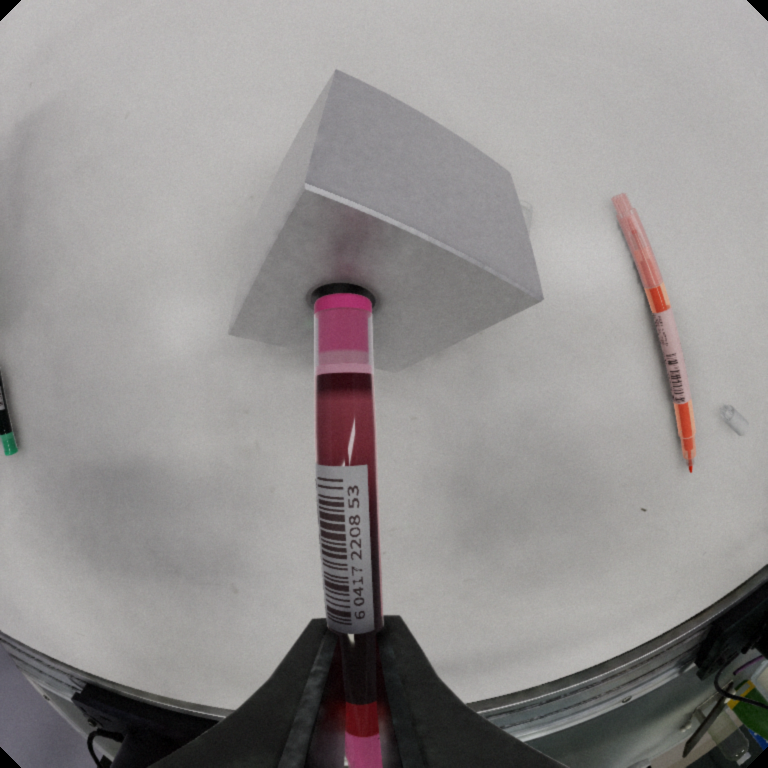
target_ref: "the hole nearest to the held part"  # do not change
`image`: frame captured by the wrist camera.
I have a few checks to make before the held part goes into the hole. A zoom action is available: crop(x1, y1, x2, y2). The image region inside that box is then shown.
crop(210, 210, 550, 550)
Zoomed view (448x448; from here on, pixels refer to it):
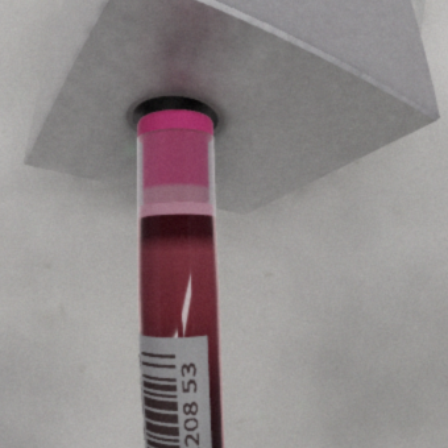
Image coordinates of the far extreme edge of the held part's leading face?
(173, 130)
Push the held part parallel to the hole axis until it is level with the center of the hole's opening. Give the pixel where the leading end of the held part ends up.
(176, 103)
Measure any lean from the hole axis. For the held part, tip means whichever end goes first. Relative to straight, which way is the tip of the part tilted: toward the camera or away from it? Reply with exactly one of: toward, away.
toward
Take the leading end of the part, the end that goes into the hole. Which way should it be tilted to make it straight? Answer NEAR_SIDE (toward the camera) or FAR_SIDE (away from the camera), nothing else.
FAR_SIDE
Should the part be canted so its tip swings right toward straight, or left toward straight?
Right
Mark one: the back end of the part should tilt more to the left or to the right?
left
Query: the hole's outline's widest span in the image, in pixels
86 px
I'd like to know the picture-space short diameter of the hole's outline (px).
44 px
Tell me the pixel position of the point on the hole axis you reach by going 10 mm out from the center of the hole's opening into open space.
(170, 185)
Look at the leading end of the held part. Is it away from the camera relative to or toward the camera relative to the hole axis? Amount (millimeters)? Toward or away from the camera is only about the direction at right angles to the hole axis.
toward, 4.4 mm
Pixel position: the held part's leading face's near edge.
(176, 107)
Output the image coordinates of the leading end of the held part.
(175, 119)
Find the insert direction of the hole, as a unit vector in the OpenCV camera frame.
[0.01, -0.95, 0.31]
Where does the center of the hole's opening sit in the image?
(175, 119)
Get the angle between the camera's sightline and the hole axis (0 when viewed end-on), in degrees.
59°
